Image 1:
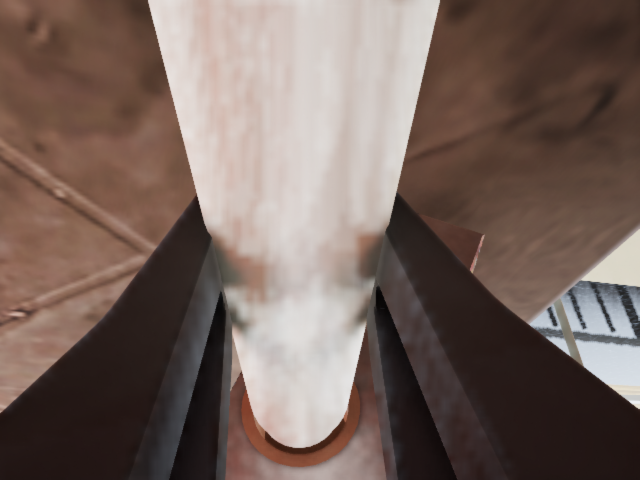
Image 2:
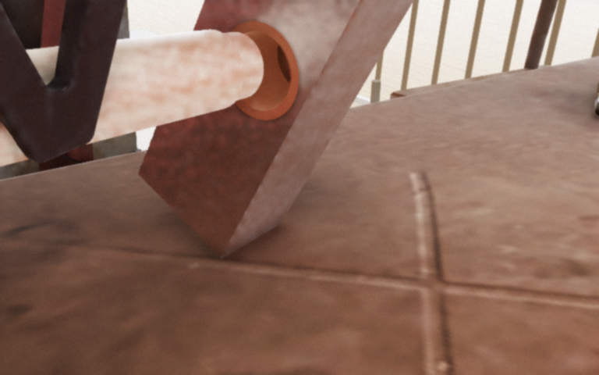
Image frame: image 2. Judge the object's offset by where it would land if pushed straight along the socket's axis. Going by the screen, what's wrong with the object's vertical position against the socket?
It's high
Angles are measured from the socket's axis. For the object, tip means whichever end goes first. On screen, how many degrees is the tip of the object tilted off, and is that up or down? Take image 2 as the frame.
4°, down
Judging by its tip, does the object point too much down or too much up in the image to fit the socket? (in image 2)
down
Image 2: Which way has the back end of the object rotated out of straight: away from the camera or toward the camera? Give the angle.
Away from the camera, 2°
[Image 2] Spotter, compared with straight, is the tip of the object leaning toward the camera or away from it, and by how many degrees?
Toward the camera, 2°
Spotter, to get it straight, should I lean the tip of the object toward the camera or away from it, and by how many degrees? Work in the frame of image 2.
Away from the camera, 2°
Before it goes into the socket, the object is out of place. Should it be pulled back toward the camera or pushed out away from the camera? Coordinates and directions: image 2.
Pushed out
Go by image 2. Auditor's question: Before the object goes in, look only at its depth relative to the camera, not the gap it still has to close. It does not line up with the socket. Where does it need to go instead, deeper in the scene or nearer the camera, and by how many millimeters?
Deeper in the scene, 1.2 mm
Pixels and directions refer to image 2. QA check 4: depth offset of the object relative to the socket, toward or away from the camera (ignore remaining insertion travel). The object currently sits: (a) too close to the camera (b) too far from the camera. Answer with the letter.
a
